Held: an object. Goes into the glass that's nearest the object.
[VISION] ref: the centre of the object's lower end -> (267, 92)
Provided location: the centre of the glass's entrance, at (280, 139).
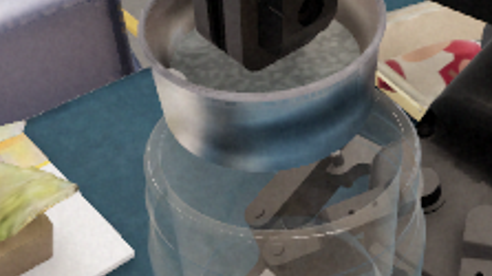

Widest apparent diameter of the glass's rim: 244 px
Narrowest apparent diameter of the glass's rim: 154 px
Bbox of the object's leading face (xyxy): [163, 29, 373, 171]
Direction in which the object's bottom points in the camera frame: [0.06, 0.72, 0.69]
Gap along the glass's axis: 7.8 mm
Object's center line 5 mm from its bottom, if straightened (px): (266, 73)
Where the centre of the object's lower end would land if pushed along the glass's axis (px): (269, 119)

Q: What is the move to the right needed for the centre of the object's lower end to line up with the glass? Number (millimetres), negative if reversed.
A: 2.3

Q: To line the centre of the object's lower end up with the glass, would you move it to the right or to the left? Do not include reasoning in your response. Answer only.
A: Right

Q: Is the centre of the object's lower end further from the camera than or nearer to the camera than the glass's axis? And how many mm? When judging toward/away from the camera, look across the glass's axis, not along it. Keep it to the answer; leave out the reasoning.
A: 7.7 mm further

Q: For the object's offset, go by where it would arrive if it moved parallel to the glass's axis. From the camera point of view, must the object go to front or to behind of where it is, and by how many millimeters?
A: To front, 7.7 mm

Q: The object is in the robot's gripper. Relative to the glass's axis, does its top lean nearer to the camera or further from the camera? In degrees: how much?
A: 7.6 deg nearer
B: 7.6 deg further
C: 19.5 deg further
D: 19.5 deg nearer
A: A

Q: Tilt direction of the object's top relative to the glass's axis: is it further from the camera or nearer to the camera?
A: Nearer
